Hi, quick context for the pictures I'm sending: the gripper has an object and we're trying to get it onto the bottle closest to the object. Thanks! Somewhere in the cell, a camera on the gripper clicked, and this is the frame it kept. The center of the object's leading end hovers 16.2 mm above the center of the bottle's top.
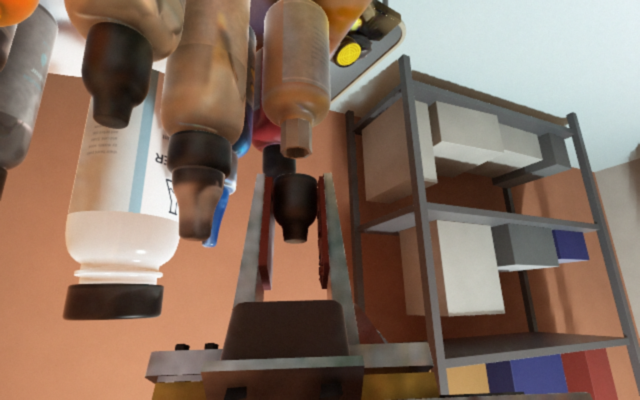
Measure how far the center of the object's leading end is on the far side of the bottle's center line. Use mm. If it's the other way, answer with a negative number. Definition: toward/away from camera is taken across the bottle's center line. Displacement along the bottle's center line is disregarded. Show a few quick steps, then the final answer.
Leading end at [295, 181], bottle at [296, 152]
Gap along the axis ≈ 16.2 mm
Pushed straight on, it lands at [295, 148]
Its miss has a component of 4.5 px towards the camera
Scale that way ≈ 0.92 px/mm
Offset = 4.5 / 0.92 = 4.9 mm
Final answer: -4.9
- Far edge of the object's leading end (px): [295, 189]
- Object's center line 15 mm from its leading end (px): [295, 213]
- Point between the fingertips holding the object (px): [295, 191]
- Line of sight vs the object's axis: 67°
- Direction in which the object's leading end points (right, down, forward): [-0.02, -0.94, 0.33]
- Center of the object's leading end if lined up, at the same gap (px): [296, 185]
